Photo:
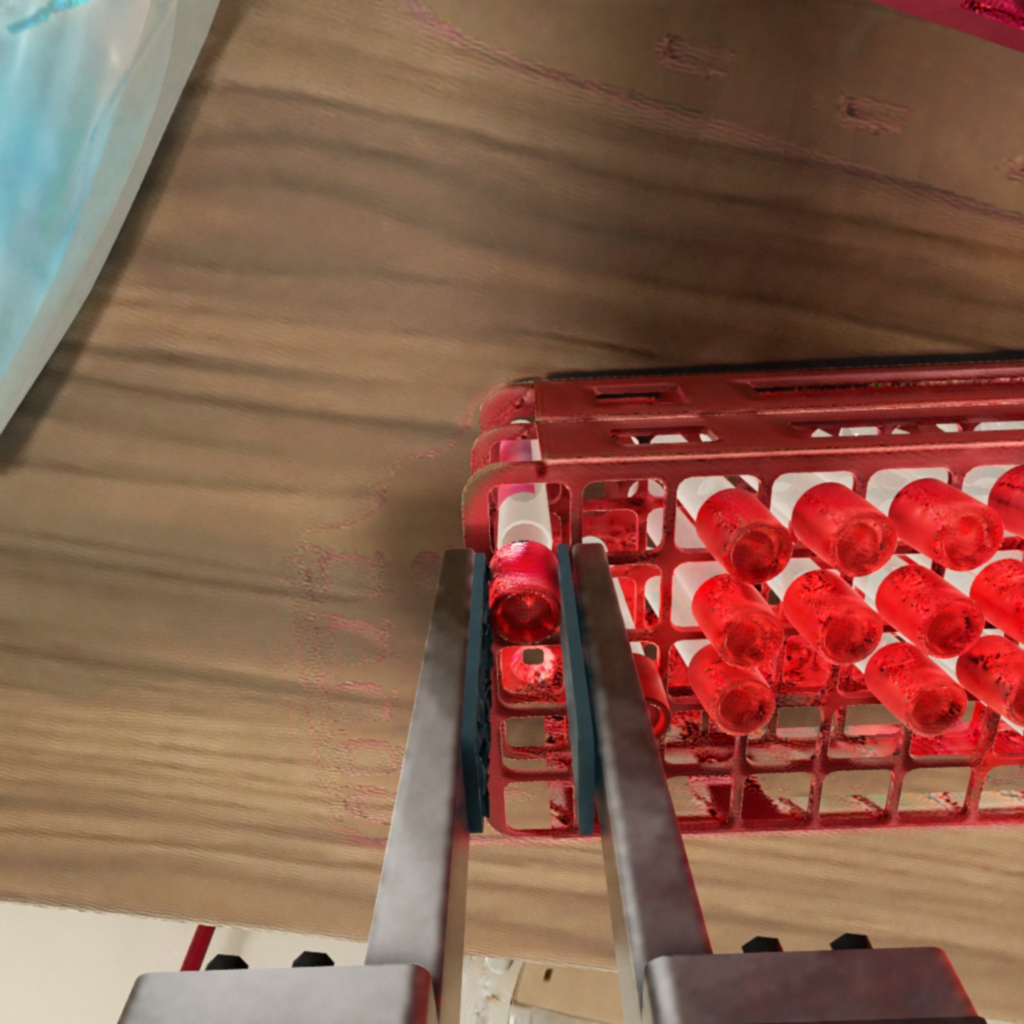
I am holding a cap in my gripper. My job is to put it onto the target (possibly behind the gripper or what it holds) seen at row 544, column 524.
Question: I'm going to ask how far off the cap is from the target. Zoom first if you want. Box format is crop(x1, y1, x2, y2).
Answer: crop(420, 490, 580, 650)
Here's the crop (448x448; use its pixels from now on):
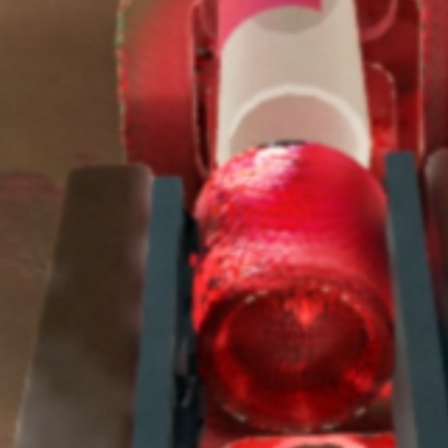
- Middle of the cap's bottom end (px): (292, 222)
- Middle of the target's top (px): (293, 152)
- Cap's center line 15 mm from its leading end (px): (296, 342)
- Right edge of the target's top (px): (371, 150)
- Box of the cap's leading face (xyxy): [193, 138, 390, 304]
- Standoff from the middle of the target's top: 2 mm
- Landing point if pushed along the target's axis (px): (292, 213)
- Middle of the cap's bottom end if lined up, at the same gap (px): (294, 162)
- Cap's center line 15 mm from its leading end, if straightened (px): (295, 327)
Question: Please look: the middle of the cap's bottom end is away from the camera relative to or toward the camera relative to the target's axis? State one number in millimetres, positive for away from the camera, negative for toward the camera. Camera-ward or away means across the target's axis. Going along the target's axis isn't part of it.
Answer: 5
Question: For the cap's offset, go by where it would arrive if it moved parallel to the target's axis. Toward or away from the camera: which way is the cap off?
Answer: Away from the camera
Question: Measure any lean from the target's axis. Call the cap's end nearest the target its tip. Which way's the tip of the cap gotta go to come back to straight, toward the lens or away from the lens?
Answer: Away
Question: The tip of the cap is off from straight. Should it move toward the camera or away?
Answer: away
